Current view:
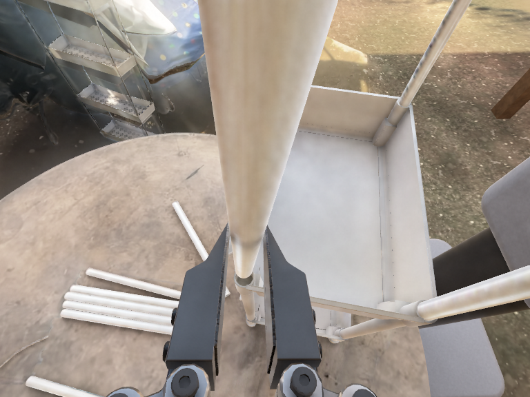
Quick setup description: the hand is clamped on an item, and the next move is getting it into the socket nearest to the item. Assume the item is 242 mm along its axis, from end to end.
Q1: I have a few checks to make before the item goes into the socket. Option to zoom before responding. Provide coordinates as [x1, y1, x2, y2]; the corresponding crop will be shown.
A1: [210, 220, 310, 320]
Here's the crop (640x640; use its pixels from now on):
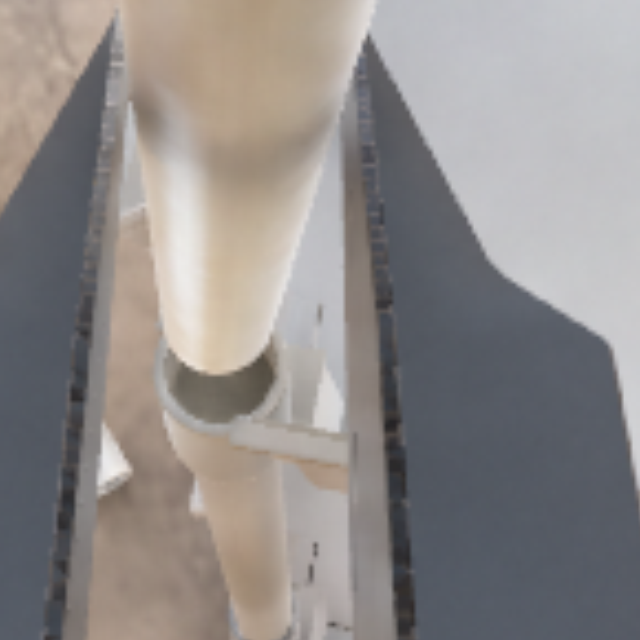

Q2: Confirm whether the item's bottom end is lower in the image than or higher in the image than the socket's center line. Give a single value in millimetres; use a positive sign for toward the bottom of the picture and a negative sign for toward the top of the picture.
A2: -3

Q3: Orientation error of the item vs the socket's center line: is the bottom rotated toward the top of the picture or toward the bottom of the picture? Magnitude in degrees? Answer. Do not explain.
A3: Up, 8 degrees

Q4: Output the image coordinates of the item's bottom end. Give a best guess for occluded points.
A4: (218,316)

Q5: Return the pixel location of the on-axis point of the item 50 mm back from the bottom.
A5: (223,252)

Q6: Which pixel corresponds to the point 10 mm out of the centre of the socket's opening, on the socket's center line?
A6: (217,346)

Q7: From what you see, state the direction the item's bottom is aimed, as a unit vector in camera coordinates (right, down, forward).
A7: [-0.08, 0.37, 0.93]

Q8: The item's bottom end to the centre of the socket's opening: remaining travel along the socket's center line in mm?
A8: Hard to tell when looking along the axis: about 8 to 34 mm. A look from the side would help.

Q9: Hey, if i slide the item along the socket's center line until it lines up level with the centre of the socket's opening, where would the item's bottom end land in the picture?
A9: (222,344)

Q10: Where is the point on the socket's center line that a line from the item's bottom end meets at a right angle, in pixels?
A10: (216,340)

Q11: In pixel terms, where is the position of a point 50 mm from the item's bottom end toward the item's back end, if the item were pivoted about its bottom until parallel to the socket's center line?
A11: (196,182)
